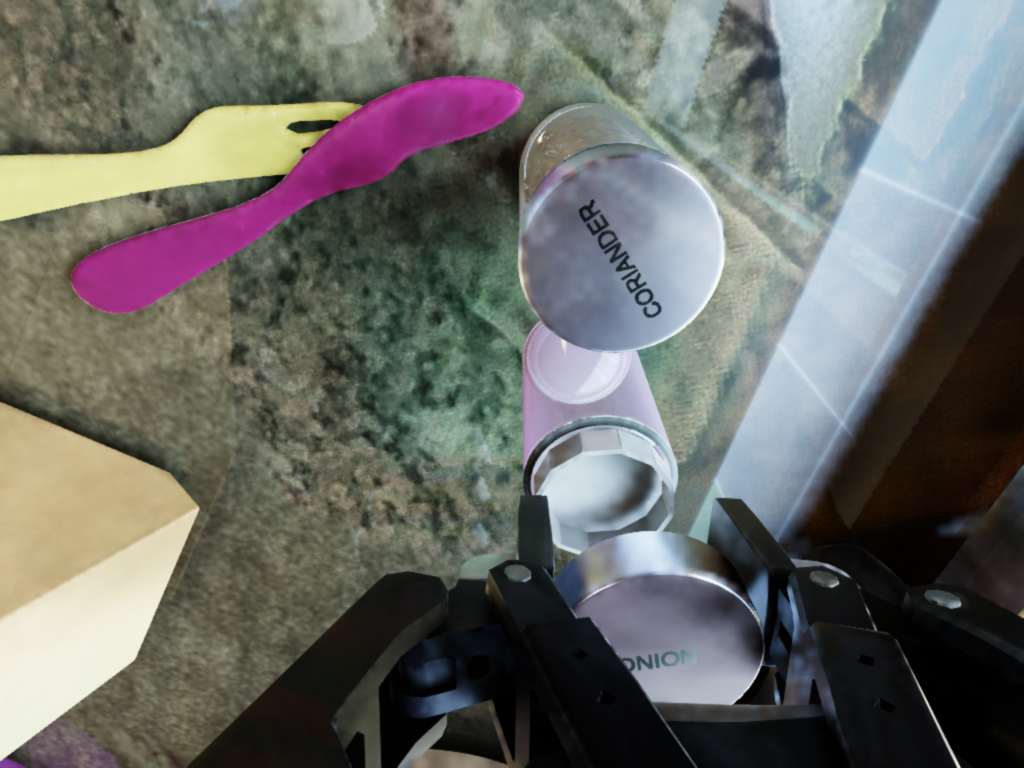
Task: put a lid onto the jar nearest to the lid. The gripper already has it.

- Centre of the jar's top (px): x=604, y=506
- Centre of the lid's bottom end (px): x=643, y=613
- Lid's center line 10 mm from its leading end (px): x=653, y=649
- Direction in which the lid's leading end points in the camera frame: [0.00, -0.41, 0.91]
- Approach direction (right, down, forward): [0.01, -0.49, 0.87]
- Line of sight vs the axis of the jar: 40.8 degrees
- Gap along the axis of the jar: 36.2 mm
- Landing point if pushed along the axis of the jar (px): x=620, y=503
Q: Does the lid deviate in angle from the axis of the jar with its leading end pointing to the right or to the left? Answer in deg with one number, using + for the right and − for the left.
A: -1.9
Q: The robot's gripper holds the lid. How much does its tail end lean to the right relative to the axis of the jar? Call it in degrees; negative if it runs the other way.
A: 1.9
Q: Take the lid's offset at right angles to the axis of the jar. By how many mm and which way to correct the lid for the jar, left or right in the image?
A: 4.4 mm left
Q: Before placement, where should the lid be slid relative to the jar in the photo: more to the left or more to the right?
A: It should be slid more to the left.
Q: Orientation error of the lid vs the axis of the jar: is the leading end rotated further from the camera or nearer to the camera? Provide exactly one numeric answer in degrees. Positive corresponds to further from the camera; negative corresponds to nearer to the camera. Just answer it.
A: 5.3
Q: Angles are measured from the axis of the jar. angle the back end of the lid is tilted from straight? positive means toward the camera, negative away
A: +5.3°
